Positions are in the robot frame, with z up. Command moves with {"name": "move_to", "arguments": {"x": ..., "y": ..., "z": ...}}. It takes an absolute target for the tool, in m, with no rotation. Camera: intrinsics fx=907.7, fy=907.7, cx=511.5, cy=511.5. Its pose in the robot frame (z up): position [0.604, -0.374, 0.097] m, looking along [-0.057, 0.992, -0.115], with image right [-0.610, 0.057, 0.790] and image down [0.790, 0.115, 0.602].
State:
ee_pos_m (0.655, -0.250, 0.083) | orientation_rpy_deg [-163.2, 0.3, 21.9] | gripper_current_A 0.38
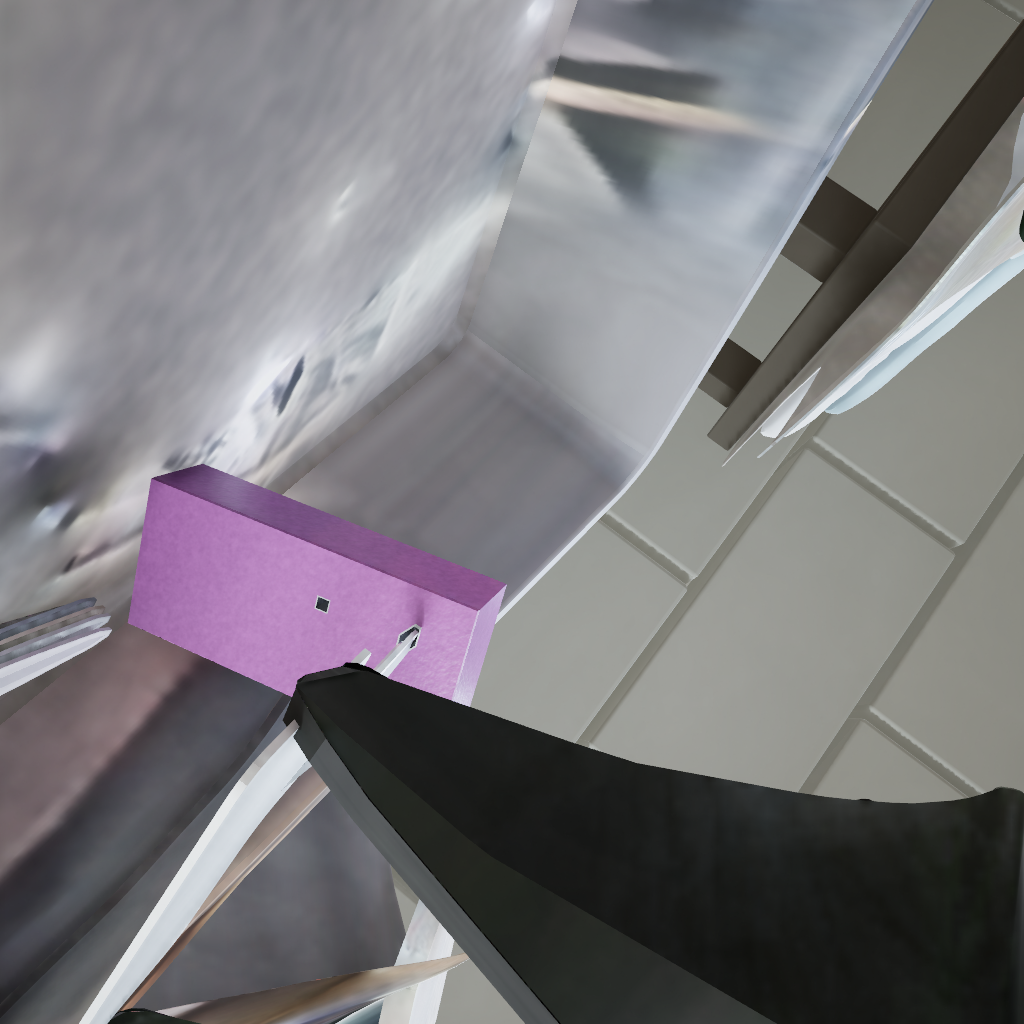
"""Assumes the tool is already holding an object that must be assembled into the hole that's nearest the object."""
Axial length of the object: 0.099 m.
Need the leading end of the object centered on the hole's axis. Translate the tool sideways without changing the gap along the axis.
{"name": "move_to", "arguments": {"x": 0.657, "y": -0.249, "z": 0.082}}
